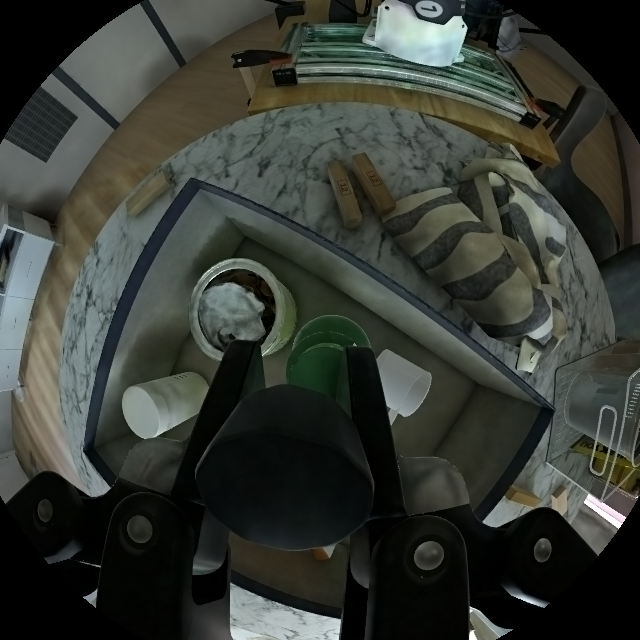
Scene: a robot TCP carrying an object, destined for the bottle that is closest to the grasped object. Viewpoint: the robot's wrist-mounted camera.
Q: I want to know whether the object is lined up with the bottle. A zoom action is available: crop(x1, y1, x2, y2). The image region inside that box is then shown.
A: crop(150, 270, 430, 550)
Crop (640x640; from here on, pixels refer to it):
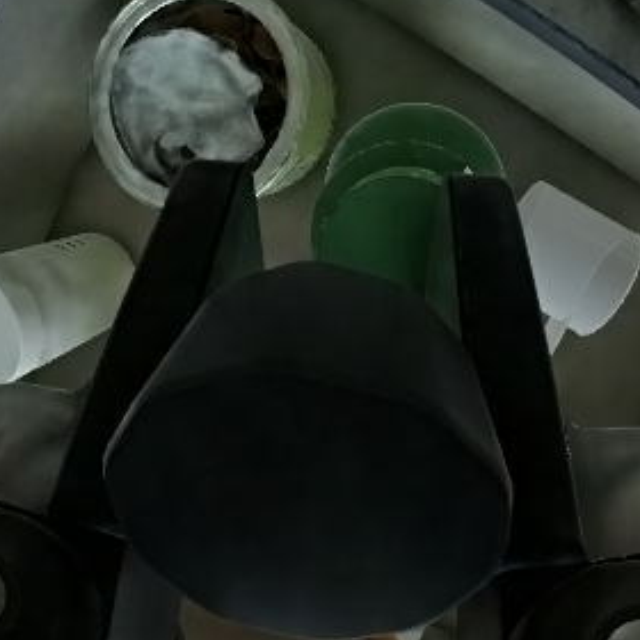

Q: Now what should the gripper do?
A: Swing the object's back end 4.1° to the left and 8.3° toward the top of the picture, pivoting on its leading end. Shift the object 4.3 mm to the right and 5.1 mm toward the top of the picture. Then slide it straight on.
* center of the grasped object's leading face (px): [323, 398]
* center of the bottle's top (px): [400, 260]
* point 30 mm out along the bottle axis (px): [378, 349]
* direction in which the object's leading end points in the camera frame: [0.00, -0.10, 1.00]

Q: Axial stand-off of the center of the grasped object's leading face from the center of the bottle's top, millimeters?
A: Hard to tell when looking along the axis: roughly 25 to 36 mm. A look from the side would help.
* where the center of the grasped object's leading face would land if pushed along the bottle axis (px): [364, 301]
